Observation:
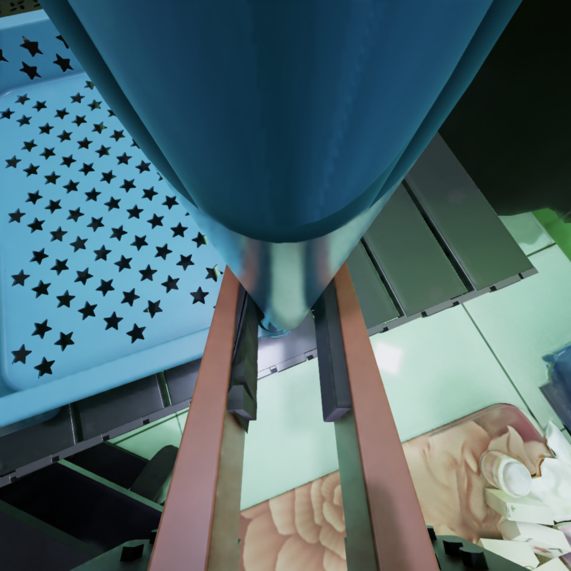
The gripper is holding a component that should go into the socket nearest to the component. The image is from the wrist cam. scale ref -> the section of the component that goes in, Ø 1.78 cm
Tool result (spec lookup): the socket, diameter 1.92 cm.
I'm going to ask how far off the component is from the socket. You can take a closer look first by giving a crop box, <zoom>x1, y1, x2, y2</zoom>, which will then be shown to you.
<zoom>250, 260, 350, 360</zoom>
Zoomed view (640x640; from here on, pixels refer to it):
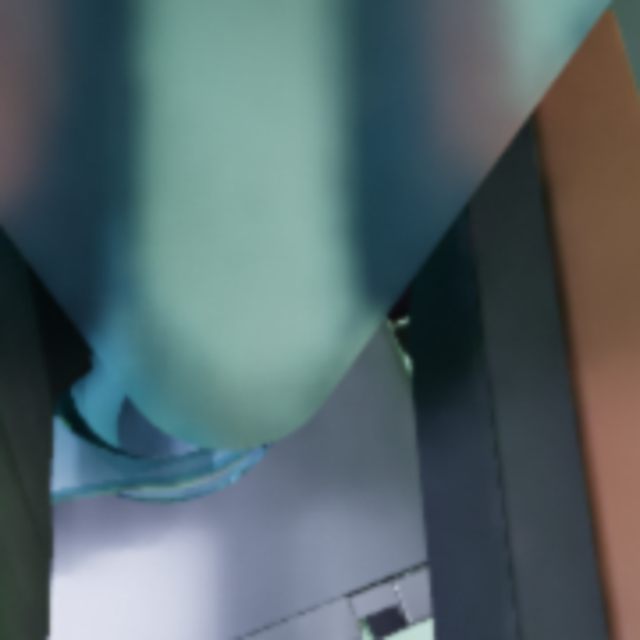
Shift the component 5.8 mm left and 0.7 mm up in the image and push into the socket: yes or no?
Yes. It's already straight, so go ahead.
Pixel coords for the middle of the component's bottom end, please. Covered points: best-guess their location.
(228, 333)
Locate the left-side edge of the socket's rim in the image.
(24, 328)
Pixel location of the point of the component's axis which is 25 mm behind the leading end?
(227, 270)
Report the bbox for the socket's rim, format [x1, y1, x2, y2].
[25, 205, 279, 457]
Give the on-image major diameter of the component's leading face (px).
235 px
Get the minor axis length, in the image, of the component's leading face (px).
232 px
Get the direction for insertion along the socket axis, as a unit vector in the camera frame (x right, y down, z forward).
[0.00, 0.27, 0.96]
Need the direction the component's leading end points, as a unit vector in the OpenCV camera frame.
[0.00, 0.25, 0.97]
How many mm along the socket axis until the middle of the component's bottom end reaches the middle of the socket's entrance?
Can't tell exactly when looking along the axis: about 0 to 7 mm. A side view would help.
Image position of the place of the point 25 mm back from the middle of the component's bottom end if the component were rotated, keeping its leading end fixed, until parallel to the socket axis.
(229, 263)
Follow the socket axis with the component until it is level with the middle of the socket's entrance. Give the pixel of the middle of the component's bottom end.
(228, 337)
